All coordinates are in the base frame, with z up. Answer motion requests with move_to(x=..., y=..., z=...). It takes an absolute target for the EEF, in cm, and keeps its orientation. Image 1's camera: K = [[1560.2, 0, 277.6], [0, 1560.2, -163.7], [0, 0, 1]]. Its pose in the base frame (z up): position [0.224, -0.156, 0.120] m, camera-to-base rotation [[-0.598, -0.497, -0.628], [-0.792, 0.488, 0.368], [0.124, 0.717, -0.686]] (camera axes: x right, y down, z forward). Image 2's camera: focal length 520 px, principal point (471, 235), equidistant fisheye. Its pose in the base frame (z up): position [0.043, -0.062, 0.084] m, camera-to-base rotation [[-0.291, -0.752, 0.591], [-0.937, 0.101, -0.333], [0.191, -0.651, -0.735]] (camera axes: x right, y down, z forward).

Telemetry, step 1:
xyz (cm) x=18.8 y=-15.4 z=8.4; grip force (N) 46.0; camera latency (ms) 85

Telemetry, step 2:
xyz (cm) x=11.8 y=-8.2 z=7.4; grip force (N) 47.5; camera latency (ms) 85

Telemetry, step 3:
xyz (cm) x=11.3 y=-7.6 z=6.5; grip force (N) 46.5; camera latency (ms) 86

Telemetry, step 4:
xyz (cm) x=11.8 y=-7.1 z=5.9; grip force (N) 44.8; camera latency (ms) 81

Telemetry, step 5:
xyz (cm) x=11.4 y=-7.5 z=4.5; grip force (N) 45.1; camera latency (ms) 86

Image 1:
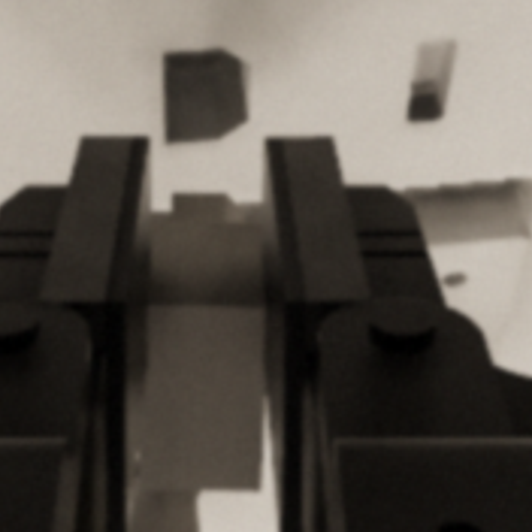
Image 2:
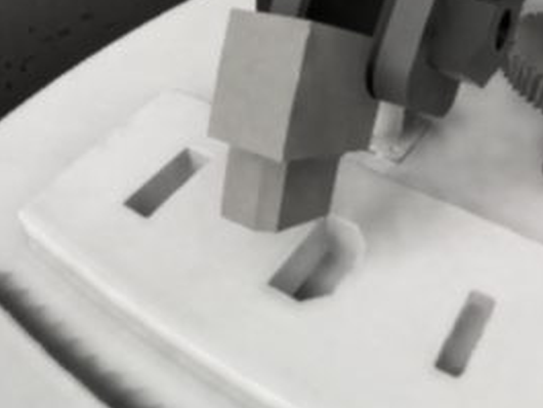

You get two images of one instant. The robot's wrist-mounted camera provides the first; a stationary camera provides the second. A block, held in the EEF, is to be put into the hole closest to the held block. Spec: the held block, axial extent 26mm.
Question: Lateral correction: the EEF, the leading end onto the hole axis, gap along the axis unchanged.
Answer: move_to(x=11.9, y=-8.1, z=4.5)
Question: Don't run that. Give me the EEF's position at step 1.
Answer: x=18.8 y=-15.4 z=8.4
